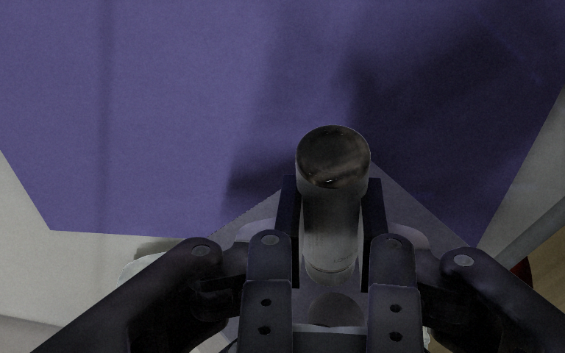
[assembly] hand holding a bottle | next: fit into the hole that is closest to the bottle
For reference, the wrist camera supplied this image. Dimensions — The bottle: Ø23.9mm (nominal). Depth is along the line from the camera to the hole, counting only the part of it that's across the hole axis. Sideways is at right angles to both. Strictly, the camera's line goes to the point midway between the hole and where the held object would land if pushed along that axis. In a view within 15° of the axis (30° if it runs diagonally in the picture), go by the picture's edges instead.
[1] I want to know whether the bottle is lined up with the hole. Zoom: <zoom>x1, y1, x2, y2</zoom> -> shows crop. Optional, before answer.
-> <zoom>200, 13, 540, 353</zoom>
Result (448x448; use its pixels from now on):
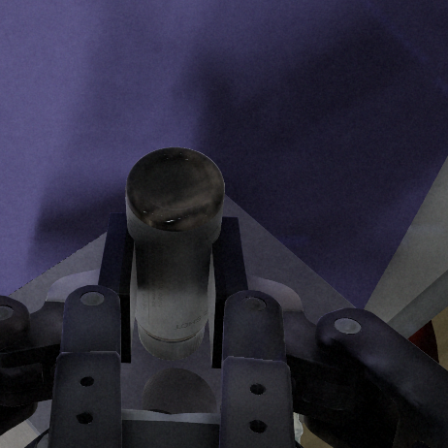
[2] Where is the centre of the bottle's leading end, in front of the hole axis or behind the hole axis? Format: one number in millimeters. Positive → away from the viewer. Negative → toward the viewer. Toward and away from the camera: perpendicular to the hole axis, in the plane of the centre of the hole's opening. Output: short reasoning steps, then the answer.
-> Leading end at x=170, y=331, hole at x=179, y=403
Gap along the axis ≈ 31.4 mm
Pushed straight in, it lands at x=151, y=374
Its miss has a component of 11.7 px away from the viewer
Scale that way ≈ 2.54 px/mm
Offset = 11.7 / 2.54 = 4.6 mm
So: 4.6
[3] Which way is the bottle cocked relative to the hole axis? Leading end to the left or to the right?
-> Right
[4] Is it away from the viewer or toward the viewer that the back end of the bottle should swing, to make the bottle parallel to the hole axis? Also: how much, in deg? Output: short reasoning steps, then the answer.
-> Leading end at x=170, y=331
50 mm back along its center line: x=173, y=245
If it were straight, that would be at x=211, y=241
The difference has a component of 18.8 px toward the viewer
At about 2.9 px/mm, that's 18.8 / 2.9 = 6.5 mm
Its back end leans asin(6.5 / 50) = 7° that way, so its leading end points away from the viewer
So: 7° away
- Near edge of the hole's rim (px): x=164, y=435
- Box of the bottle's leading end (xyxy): [138, 303, 203, 361]
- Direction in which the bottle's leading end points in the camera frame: [0.06, 0.59, 0.81]
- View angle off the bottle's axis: 27°
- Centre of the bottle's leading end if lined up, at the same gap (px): x=202, y=362
